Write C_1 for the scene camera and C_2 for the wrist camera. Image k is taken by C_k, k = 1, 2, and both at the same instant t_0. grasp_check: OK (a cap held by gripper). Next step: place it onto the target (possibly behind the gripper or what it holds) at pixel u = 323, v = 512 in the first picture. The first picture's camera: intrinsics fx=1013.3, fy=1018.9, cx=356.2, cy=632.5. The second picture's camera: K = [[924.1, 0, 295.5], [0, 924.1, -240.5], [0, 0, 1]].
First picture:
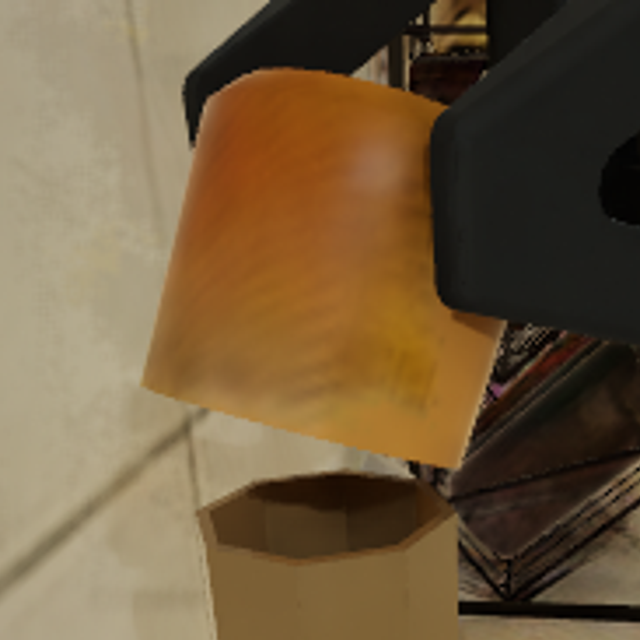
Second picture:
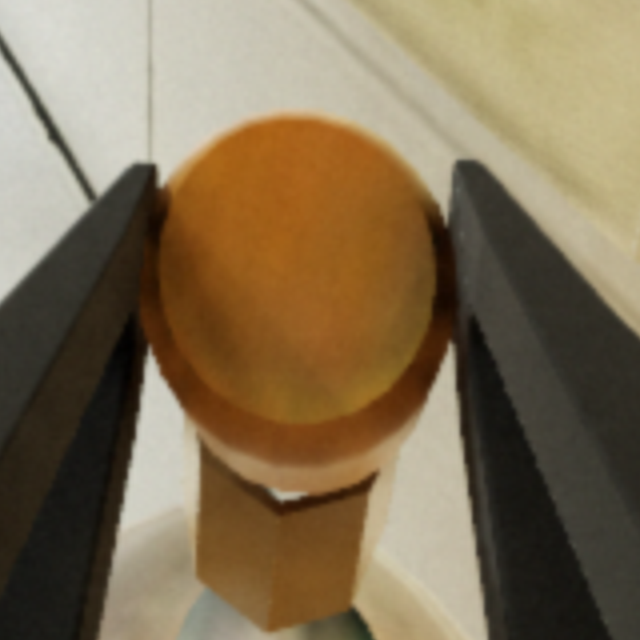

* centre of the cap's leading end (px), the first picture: x=302, y=426
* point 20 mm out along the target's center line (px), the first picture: x=309, y=319
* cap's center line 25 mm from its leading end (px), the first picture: x=363, y=169
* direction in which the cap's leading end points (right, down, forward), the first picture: [-0.25, 0.94, 0.22]
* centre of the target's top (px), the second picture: x=294, y=388
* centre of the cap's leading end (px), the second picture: x=301, y=324
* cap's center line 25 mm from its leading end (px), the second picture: x=310, y=267
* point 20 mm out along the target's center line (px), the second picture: x=306, y=281
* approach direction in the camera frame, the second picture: [-0.07, 0.91, 0.41]
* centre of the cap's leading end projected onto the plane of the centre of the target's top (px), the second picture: x=296, y=374
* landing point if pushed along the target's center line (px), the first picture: x=310, y=516
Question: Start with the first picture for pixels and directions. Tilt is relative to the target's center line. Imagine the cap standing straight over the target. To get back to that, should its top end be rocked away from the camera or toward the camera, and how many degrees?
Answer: Toward the camera, 13.4 degrees.
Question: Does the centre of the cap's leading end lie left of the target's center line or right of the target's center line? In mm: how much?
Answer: left, 1.5 mm
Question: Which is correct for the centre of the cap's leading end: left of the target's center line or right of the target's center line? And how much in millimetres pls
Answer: left, 1.5 mm
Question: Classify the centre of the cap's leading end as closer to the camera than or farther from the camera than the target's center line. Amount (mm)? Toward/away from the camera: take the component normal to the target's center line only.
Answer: closer, 0.9 mm
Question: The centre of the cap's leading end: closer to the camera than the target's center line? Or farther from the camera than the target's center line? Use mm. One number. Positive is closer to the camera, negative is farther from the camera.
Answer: 0.9
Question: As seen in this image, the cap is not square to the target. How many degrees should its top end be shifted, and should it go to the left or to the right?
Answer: 18.3 degrees, to the left
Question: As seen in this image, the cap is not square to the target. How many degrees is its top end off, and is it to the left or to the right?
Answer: 18.3 degrees, to the right
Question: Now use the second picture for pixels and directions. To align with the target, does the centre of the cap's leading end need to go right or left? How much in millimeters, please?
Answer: 0.0 mm
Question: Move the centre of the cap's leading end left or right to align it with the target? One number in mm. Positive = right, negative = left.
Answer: 0.0
